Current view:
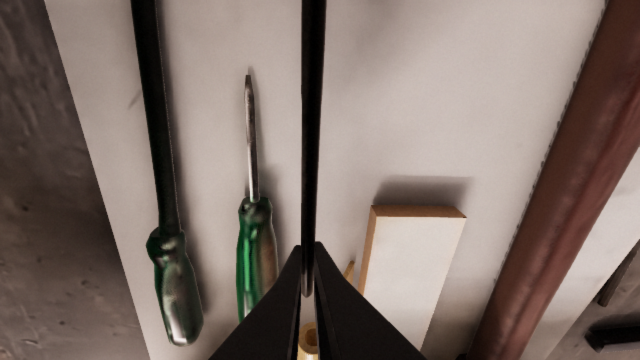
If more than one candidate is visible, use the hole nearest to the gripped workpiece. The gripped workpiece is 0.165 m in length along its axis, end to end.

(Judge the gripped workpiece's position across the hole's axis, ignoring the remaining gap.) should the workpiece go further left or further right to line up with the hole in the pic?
further right
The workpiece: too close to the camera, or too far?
Too far
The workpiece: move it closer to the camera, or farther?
Closer
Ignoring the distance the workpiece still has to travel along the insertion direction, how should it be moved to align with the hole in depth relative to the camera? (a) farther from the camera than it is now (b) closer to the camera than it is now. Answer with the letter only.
b
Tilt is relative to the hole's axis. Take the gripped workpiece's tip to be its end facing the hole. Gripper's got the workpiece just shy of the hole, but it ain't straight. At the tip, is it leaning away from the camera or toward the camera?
Away
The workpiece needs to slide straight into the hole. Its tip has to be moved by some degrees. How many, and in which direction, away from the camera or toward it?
6 degrees, toward the camera.
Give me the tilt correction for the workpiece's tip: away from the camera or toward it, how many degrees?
Toward the camera, 6°
